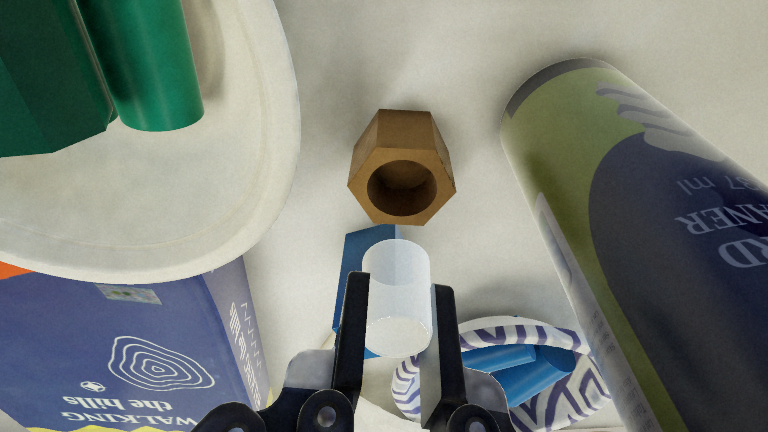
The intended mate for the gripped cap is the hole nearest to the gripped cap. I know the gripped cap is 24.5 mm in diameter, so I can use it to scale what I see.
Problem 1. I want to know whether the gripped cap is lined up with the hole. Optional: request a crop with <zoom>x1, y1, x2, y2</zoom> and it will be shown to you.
<zoom>250, 60, 580, 390</zoom>
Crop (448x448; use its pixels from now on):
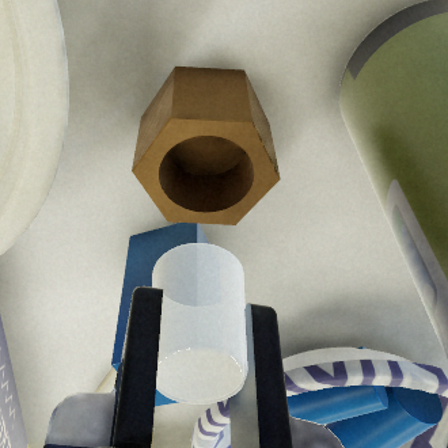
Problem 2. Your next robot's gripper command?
Tilt the gripped cap's rear end 4 degrees further from the camera, pivoting on its leading end. Shift the gripped cap 2.4 mm to the right and 14.2 mm nearer to the camera. Then guide it straight in.
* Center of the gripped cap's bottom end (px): [198, 277]
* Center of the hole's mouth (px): [206, 176]
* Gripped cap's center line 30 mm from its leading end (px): [198, 372]
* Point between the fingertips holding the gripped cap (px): [198, 316]
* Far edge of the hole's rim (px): [206, 212]
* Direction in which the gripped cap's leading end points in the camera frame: [0.02, -0.60, 0.80]
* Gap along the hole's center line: 26.2 mm
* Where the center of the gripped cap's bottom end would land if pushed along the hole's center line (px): [198, 213]
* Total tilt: 4 degrees
